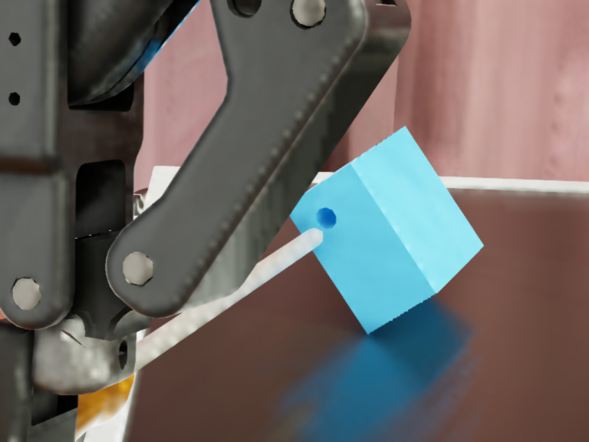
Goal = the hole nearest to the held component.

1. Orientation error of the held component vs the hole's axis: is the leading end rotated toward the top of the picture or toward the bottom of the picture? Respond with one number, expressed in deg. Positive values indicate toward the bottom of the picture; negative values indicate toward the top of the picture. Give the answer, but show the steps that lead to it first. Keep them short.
Leading end at (322, 231)
50 mm back along its center line: (247, 281)
If it were straight, that would be at (249, 286)
The difference has a component of 4.4 px toward the top of the picture
At about 4.1 px/mm, that's 4.4 / 4.1 = 1.1 mm
Its tail end leans asin(1.1 / 50) = 1° that way, so its leading end points toward the bottom of the picture
So: 1

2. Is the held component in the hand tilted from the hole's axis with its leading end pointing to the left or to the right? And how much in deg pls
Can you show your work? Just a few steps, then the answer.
Leading end at (322, 231)
50 mm back along its center line: (247, 281)
If it were straight, that would be at (249, 286)
The difference has a component of 1.8 px to the left
At about 4.01 px/mm, that's 1.8 / 4.01 = 0.4 mm
Its tail end leans asin(0.4 / 50) = 0° that way
So: 0 degrees

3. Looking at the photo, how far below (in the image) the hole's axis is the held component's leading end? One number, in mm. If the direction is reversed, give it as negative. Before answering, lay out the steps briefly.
Leading end at (322, 231), hole at (325, 218)
Gap along the axis ≈ 0.1 mm
Pushed straight in, it lands at (322, 231)
Its miss has a component of 13.0 px toward the bottom of the picture
Scale that way ≈ 3.74 px/mm
Offset = 13.0 / 3.74 = 3.5 mm
So: 3.5

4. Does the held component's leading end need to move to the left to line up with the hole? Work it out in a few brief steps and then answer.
Leading end at (322, 231), hole at (325, 218)
Gap along the axis ≈ 0.1 mm
Pushed straight in, it lands at (322, 231)
Its miss has a component of 2.8 px to the left
Scale that way ≈ 3.67 px/mm
Offset = 2.8 / 3.67 = 0.8 mm
So: no

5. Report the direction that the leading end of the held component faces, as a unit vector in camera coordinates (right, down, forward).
[0.36, -0.23, 0.90]
